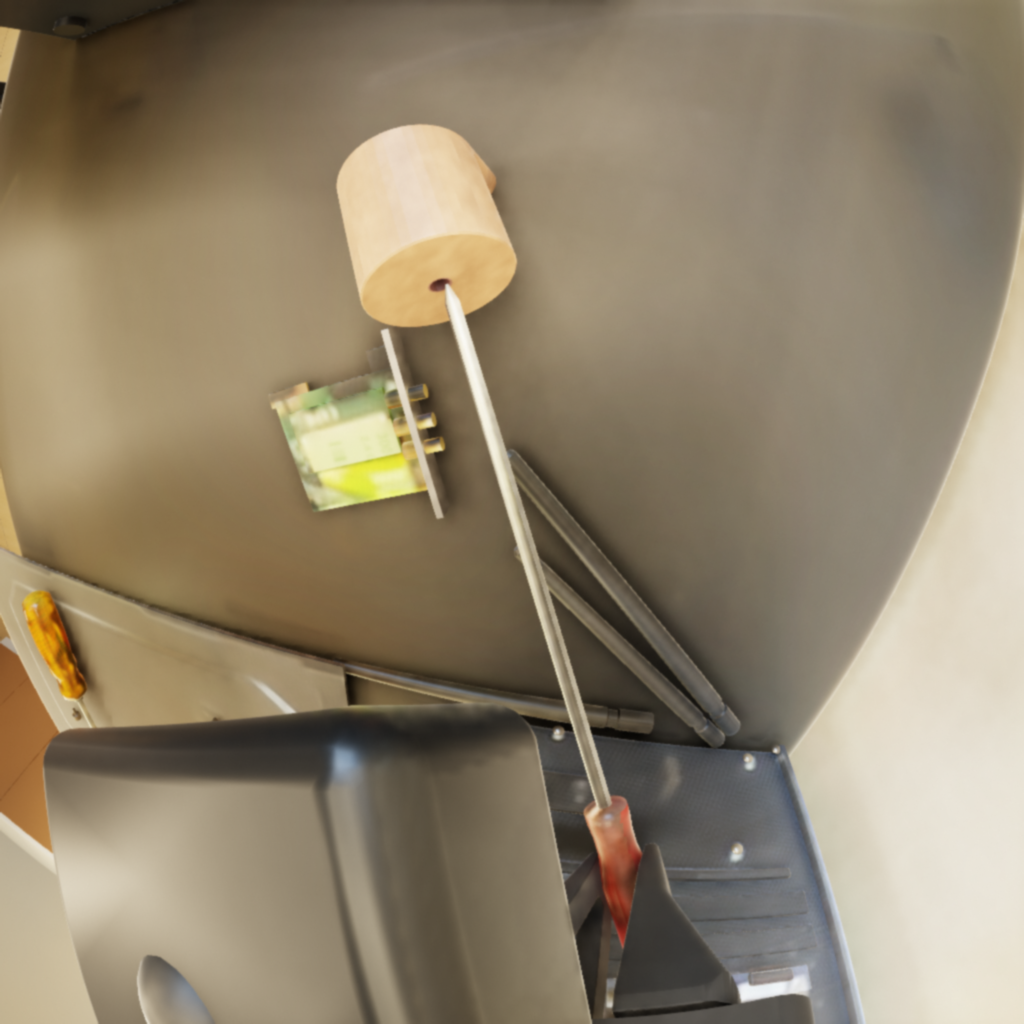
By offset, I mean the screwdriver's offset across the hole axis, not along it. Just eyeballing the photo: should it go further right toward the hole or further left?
It should go further left.
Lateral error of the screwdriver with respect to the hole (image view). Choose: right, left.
Right
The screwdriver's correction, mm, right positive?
-1.7 mm
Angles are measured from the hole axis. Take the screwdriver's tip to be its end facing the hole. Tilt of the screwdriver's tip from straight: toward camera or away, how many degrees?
Toward, 4°
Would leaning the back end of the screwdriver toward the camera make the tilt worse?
No
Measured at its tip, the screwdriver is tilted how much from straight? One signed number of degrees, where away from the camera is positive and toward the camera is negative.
-4°
